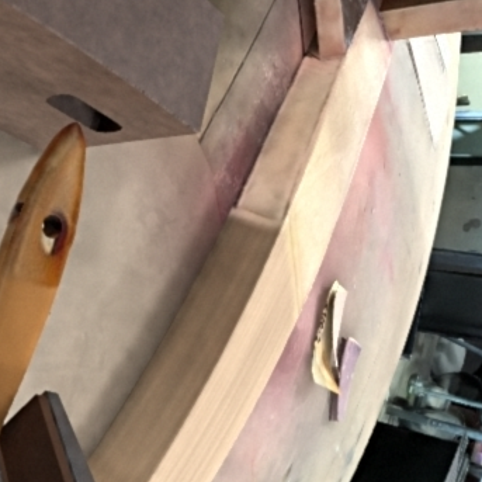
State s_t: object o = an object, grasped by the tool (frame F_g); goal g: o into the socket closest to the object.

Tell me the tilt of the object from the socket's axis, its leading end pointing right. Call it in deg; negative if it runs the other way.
0
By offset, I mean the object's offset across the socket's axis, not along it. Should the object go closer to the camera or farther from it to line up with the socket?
Farther
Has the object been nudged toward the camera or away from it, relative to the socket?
Toward it
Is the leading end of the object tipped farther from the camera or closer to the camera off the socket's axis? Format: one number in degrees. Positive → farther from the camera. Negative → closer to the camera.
0
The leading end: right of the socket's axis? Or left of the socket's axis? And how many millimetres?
2 mm left
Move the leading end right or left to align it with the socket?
Right
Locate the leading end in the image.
[75, 123]
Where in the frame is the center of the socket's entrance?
[84, 114]
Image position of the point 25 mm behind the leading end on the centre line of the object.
[50, 202]
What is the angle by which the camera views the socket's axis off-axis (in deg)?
68
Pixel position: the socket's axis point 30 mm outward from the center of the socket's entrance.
[55, 204]
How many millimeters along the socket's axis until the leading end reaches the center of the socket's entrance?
6 mm
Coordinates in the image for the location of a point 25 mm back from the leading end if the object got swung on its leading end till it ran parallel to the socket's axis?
[50, 202]
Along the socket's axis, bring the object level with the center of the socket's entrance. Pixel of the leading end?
[81, 104]
